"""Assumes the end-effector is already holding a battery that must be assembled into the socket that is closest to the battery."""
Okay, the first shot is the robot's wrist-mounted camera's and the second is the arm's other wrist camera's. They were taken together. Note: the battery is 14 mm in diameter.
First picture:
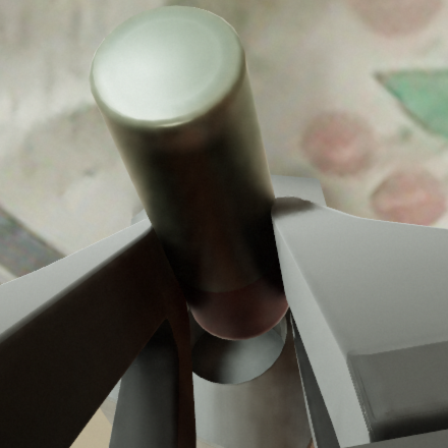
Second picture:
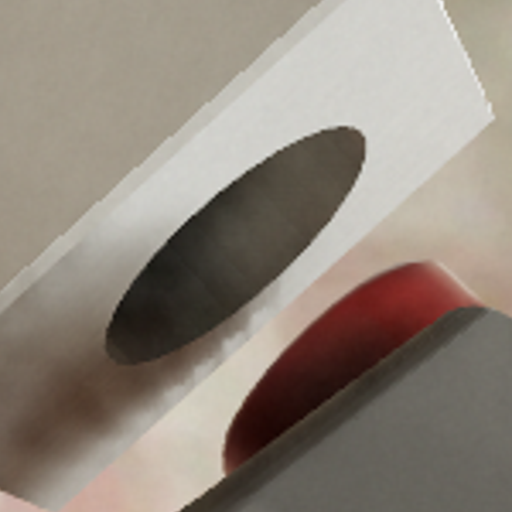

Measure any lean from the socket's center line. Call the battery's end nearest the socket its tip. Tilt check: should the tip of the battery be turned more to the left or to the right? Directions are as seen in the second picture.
right
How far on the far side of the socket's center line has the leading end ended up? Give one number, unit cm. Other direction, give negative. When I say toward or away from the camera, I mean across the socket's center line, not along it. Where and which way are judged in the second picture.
0.33
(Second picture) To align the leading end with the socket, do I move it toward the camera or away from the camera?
toward
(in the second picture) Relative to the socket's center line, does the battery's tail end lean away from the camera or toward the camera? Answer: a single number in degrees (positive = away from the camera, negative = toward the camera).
-1
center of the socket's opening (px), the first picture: (230, 329)
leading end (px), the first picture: (242, 296)
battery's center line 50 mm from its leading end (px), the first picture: (164, 60)
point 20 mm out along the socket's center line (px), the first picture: (215, 264)
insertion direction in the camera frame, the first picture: [0.03, 0.54, 0.84]
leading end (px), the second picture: (308, 346)
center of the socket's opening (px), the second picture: (237, 248)
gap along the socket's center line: 0.48 cm
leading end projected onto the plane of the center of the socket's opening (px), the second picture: (242, 272)
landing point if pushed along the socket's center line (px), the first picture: (244, 310)
